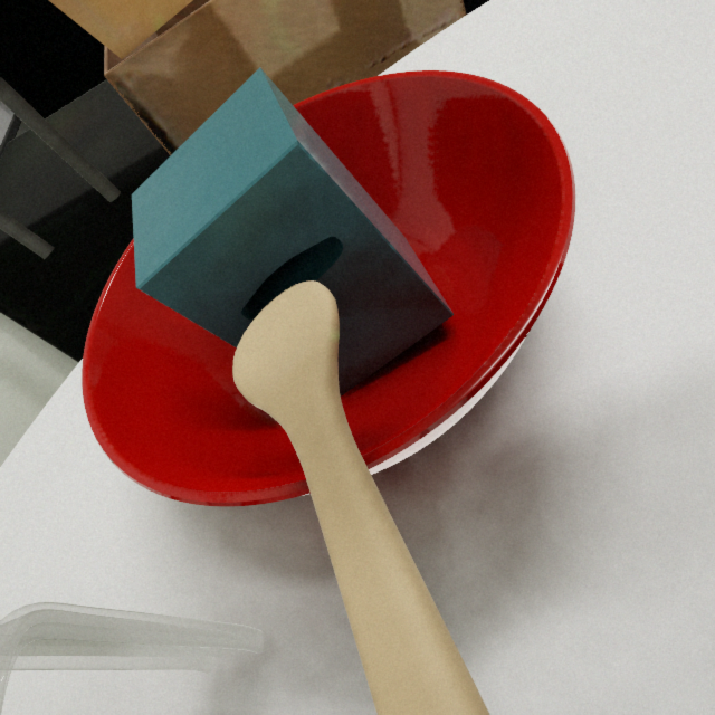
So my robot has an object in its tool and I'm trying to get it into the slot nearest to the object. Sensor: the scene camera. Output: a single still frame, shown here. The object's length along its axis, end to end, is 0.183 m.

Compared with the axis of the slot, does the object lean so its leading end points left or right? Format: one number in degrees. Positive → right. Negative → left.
-3

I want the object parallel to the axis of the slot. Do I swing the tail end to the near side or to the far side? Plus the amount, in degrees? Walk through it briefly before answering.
If it were straight, the object would be seen about 42° from end-on
It's seen about 29° from end-on
Its tail end leans 42 - 29 = 13° to the near side, so its leading end points to the far side
Final answer: far side, 13 degrees

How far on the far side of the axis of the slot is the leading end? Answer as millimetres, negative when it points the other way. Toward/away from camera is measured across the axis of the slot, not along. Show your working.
Leading end at (270, 307), slot at (291, 280)
Gap along the axis ≈ 15.1 mm
Pushed straight in, it lands at (259, 270)
Its miss has a component of 18.3 px to the near side
Scale that way ≈ 2.98 px/mm
Offset = 18.3 / 2.98 = 6.1 mm
Final answer: -6.1
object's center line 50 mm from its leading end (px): (324, 443)
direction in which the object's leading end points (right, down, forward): [-0.31, -0.53, 0.79]
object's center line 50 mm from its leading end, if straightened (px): (323, 484)
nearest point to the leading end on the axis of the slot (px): (304, 316)
